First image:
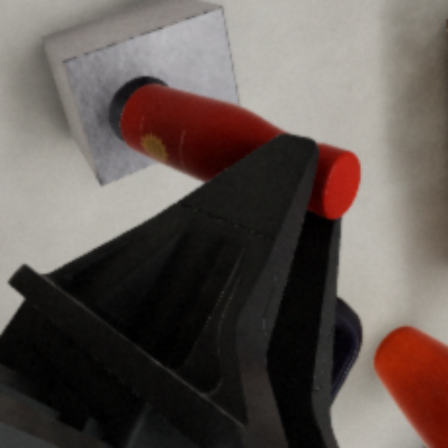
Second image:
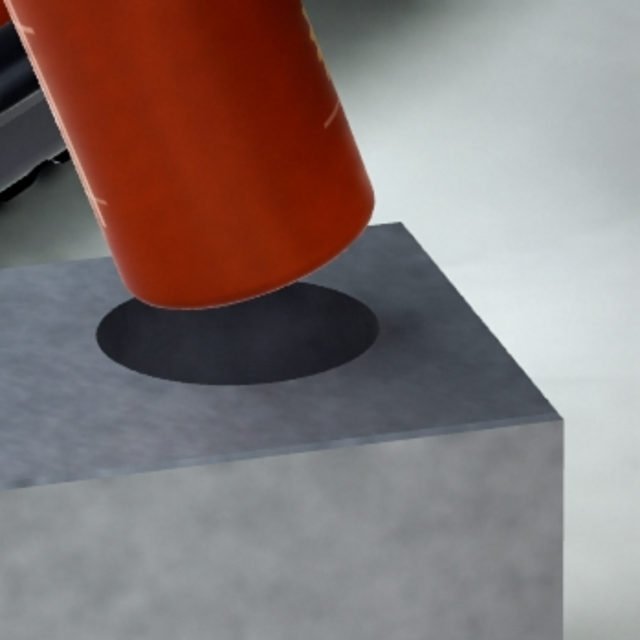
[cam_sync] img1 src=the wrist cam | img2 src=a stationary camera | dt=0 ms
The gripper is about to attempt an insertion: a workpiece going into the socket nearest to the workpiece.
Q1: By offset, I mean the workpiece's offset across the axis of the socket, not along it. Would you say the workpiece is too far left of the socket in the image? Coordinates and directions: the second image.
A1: No
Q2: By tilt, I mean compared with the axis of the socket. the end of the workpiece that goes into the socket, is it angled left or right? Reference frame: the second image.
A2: right
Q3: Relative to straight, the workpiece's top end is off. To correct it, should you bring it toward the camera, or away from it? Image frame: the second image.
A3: away
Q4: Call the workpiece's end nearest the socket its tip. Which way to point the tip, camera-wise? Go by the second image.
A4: Toward the camera.
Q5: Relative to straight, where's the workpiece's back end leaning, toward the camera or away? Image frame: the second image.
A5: It's leaning toward the camera.
